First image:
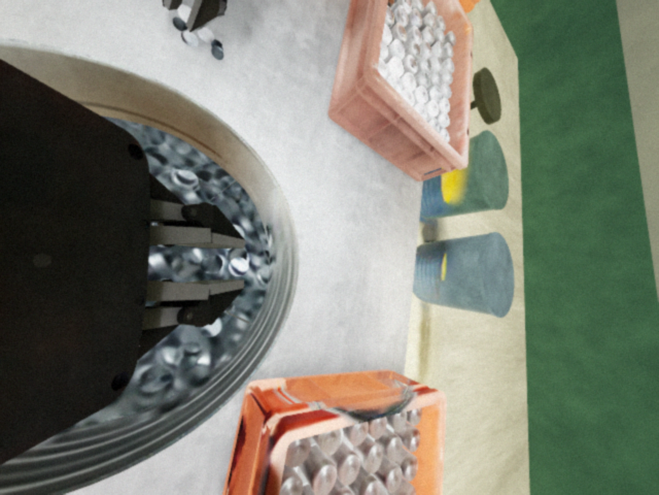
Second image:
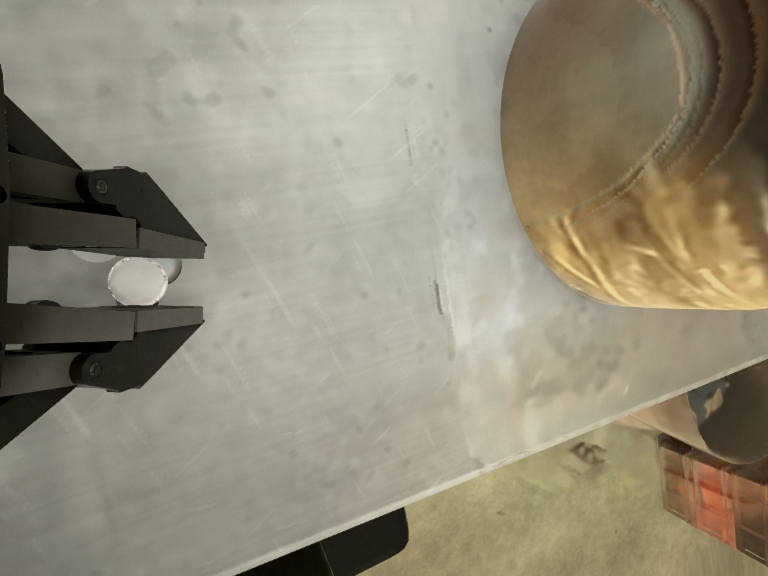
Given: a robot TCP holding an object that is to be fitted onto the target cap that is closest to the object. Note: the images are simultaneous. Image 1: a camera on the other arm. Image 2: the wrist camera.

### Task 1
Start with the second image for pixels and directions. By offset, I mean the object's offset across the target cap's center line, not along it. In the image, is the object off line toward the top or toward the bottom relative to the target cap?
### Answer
Toward the bottom
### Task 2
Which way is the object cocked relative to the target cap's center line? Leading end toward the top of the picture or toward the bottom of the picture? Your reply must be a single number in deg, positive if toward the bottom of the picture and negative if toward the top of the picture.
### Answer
1.0
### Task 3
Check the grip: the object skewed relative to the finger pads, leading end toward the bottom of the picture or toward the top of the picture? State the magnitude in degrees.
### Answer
Unclear from this view: probably between 22.0° up and 10.0° down. A closer look or another angle would help.
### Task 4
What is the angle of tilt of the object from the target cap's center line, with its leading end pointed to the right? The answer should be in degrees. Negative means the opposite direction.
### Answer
-5.7
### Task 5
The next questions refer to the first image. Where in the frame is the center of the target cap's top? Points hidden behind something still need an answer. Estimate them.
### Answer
(189, 37)
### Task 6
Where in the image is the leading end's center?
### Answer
(187, 15)
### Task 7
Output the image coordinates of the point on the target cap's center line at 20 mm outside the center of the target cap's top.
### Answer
(190, 23)
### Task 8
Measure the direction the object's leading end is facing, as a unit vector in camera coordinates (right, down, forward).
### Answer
[-0.56, -0.02, 0.83]
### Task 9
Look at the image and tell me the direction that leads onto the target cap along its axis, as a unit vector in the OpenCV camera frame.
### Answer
[-0.58, 0.08, 0.81]
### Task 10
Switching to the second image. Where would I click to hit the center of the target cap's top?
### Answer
(156, 264)
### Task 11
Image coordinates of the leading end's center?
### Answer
(138, 281)
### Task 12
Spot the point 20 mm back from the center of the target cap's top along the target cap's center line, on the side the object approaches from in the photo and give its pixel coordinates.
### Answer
(150, 264)
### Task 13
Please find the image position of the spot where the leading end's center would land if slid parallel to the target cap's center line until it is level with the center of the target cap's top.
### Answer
(147, 278)
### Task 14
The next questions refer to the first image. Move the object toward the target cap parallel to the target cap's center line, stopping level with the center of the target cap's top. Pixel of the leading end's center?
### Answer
(186, 31)
